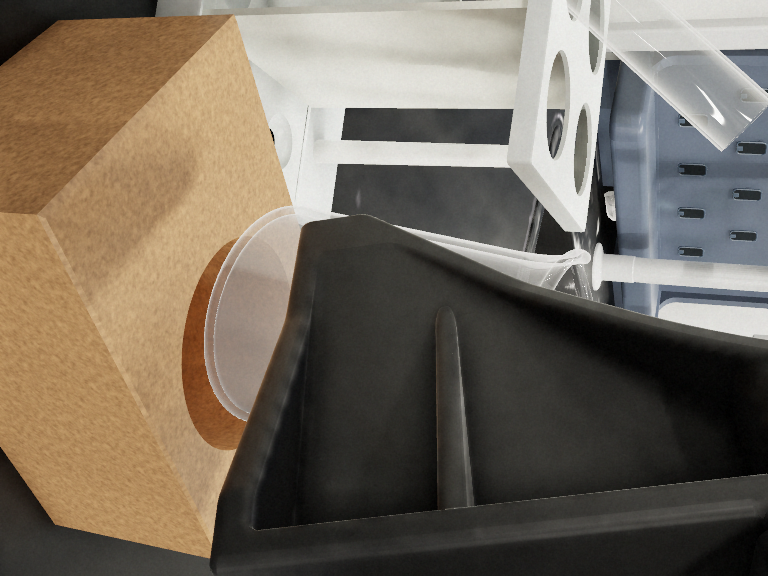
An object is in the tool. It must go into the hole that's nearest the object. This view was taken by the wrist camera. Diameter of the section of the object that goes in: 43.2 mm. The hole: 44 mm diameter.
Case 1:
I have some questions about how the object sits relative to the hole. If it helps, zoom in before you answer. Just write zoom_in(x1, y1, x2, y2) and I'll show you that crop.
zoom_in(20, 40, 490, 510)
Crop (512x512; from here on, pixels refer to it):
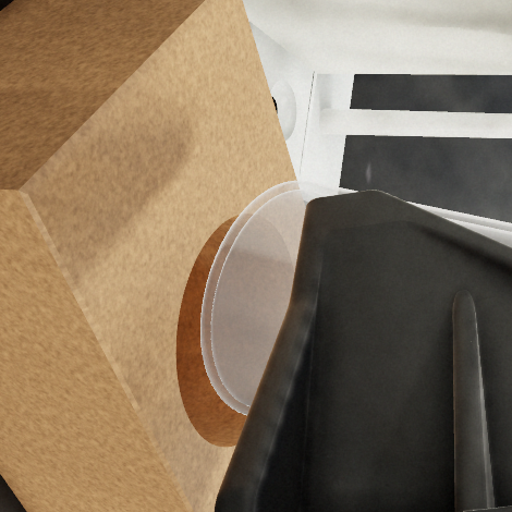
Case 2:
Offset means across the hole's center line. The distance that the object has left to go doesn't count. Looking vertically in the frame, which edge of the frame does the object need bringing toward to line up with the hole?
The bottom edge
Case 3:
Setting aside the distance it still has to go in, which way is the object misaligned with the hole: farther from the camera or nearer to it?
Nearer
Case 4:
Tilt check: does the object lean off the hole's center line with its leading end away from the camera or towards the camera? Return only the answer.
Away
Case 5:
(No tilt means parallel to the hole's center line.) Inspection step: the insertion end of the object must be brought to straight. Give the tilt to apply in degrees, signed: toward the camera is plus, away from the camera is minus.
4°
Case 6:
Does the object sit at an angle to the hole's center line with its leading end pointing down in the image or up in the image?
Up
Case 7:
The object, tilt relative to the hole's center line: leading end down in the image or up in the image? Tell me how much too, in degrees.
8 deg up
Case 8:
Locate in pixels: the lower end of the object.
(268, 294)
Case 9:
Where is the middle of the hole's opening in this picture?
(243, 329)
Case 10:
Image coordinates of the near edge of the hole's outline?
(177, 324)
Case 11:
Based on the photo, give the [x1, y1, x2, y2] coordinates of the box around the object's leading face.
[193, 181, 329, 405]
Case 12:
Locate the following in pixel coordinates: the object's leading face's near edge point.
(199, 283)
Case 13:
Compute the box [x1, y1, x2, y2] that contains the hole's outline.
[176, 213, 297, 446]
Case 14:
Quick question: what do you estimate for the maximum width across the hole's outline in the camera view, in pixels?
235
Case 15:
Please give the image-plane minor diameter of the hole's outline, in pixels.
118
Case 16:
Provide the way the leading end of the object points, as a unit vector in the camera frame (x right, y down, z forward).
[-0.88, -0.21, 0.43]
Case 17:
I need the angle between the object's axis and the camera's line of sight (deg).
58
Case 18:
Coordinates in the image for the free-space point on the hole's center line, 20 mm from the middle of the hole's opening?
(339, 341)
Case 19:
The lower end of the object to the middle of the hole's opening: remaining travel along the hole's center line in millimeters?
7 mm
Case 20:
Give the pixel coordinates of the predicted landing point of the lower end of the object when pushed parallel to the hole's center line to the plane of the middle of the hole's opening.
(233, 291)
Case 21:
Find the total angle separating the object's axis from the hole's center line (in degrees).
9
